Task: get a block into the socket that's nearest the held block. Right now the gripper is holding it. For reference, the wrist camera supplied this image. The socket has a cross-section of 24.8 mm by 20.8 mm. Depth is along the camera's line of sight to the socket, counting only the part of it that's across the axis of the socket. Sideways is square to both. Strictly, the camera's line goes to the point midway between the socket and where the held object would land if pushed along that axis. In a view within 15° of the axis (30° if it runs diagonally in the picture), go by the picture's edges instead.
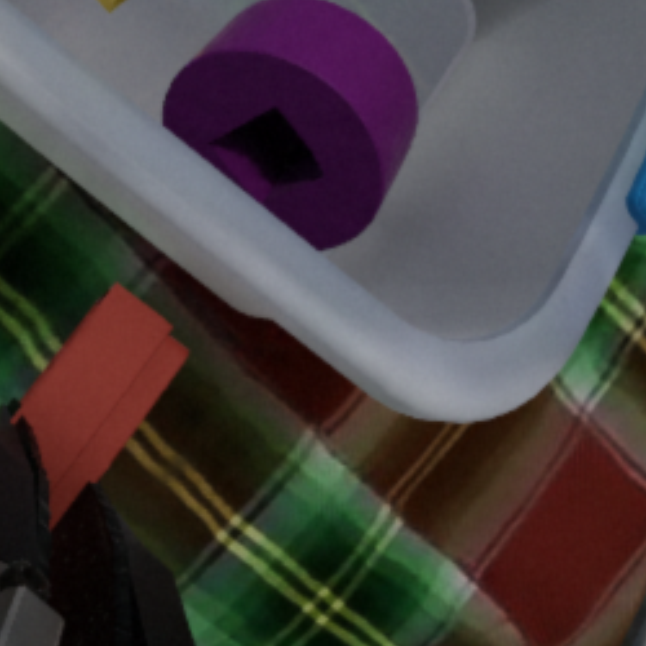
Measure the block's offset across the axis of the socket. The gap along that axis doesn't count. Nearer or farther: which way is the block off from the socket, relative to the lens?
Nearer

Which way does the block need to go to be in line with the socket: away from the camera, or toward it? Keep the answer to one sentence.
It needs to go away from the camera.

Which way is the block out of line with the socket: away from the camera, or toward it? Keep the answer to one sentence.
It is out of line toward the camera.

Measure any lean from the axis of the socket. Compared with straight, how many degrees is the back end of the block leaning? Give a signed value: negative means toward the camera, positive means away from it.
+19°

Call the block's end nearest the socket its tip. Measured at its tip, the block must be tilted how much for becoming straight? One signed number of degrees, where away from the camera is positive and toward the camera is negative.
+19°
